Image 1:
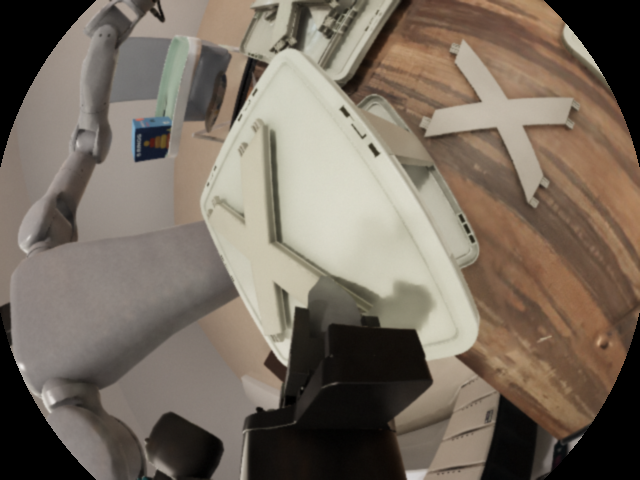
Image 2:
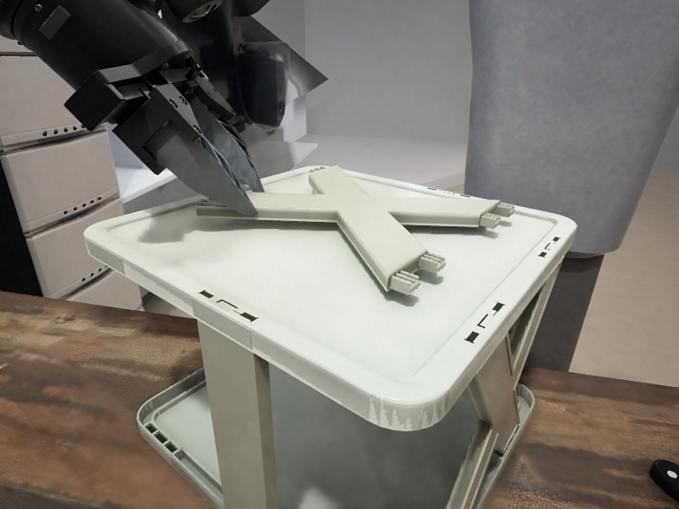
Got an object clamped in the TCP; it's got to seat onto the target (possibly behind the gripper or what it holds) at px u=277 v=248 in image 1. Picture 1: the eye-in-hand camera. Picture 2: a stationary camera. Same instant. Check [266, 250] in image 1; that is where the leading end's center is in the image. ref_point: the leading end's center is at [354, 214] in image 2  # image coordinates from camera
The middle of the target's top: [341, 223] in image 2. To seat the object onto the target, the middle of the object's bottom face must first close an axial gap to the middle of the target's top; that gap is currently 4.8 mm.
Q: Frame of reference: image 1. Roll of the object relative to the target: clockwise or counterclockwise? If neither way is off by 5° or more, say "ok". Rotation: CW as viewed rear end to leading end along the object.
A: ok
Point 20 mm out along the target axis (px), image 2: [342, 195]
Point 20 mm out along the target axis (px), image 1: [259, 255]
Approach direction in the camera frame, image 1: [0.62, -0.27, 0.74]
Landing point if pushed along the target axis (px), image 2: [353, 221]
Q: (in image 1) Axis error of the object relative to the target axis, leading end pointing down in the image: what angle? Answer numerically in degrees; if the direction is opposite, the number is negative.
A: 1
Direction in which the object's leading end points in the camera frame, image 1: [0.62, -0.26, 0.74]
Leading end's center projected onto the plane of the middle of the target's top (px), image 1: [270, 248]
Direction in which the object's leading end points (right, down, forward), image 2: [-0.02, 0.90, 0.43]
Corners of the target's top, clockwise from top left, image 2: [70, 228], [316, 163], [583, 218], [423, 421]
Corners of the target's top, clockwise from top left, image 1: [285, 39], [486, 348], [283, 368], [197, 204]
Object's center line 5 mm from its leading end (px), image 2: [354, 207]
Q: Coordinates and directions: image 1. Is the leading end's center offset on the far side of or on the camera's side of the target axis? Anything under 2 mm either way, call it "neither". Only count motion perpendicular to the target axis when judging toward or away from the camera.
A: Far side
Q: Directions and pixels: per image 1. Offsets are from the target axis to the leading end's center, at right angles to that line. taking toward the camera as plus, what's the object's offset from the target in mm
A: -9.8 mm
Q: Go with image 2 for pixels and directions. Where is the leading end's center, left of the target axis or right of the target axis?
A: Right
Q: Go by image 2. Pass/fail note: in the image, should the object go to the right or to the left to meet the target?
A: To the left
